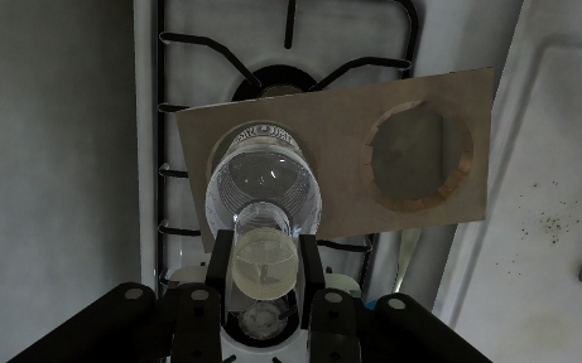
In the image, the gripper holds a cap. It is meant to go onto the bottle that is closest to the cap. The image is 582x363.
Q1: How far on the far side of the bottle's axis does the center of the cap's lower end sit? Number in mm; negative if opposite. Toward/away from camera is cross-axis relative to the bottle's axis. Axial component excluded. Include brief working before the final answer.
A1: Leading end at (265, 258), bottle at (262, 237)
Gap along the axis ≈ 4.3 mm
Pushed straight on, it lands at (265, 254)
Its miss has a component of 16.6 px to the far side
Scale that way ≈ 2.15 px/mm
Offset = 16.6 / 2.15 = 7.7 mm
=> 7.7
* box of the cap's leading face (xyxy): [232, 227, 298, 287]
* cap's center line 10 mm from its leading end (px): (265, 267)
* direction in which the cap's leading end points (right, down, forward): [-0.02, -0.32, 0.95]
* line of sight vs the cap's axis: 23°
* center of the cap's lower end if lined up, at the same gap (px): (262, 241)
